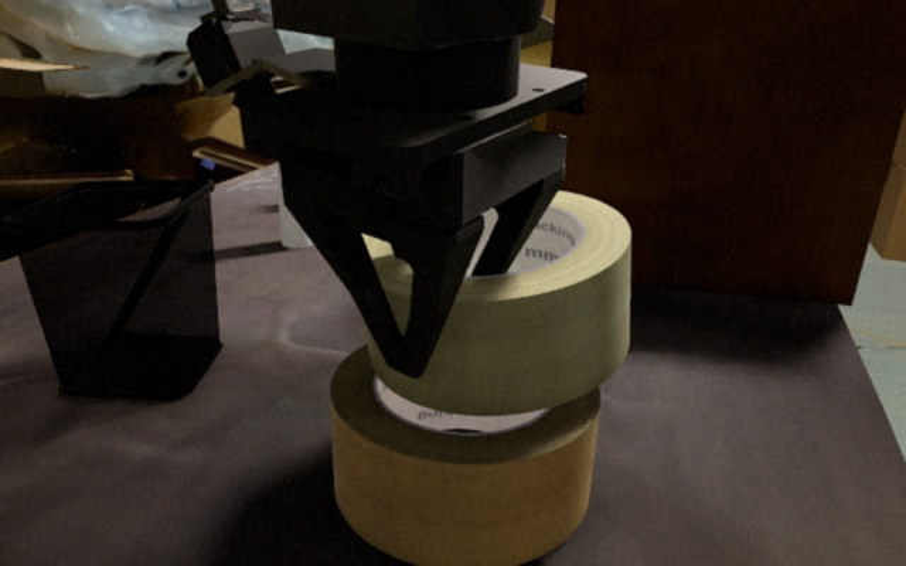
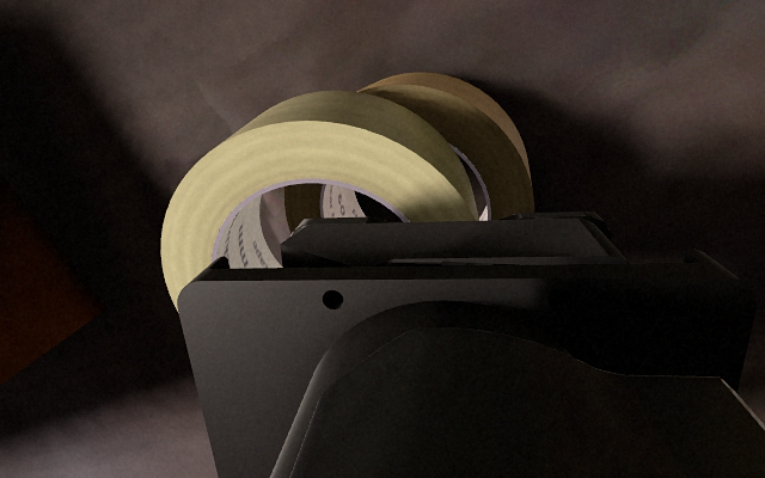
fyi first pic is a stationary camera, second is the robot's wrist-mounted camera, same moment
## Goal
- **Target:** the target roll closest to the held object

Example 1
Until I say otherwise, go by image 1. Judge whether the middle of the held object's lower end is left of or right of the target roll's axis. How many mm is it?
right, 12.8 mm

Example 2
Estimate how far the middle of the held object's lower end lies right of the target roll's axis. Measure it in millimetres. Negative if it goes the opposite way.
12.8

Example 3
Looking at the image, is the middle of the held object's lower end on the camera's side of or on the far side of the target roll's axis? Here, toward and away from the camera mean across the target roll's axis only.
far side

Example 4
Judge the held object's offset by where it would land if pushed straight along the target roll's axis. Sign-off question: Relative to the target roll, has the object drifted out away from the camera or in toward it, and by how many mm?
Out away from the camera, 19.1 mm

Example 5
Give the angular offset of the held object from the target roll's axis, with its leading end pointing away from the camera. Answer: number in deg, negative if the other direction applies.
5

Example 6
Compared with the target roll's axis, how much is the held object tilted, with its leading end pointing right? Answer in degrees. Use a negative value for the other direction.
7

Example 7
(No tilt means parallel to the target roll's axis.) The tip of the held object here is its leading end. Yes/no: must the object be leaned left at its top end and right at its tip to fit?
no
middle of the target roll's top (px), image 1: (465, 381)
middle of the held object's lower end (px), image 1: (497, 335)
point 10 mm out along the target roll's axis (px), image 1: (466, 360)
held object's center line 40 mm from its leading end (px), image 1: (490, 252)
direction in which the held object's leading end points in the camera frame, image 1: [0.10, 0.89, 0.45]
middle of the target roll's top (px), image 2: (402, 216)
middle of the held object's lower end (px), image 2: (344, 224)
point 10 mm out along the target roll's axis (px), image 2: (397, 224)
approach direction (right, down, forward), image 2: [0.23, -0.40, 0.89]
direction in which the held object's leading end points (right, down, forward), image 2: [0.08, -0.46, 0.89]
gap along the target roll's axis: 12.8 mm
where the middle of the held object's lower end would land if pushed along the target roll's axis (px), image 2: (352, 214)
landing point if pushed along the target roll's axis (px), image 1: (495, 361)

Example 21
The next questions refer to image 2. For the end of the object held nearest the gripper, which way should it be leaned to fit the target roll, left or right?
left

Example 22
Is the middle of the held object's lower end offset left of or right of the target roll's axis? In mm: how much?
left, 22.9 mm

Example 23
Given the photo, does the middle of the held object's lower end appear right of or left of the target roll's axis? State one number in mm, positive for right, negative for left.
-22.9
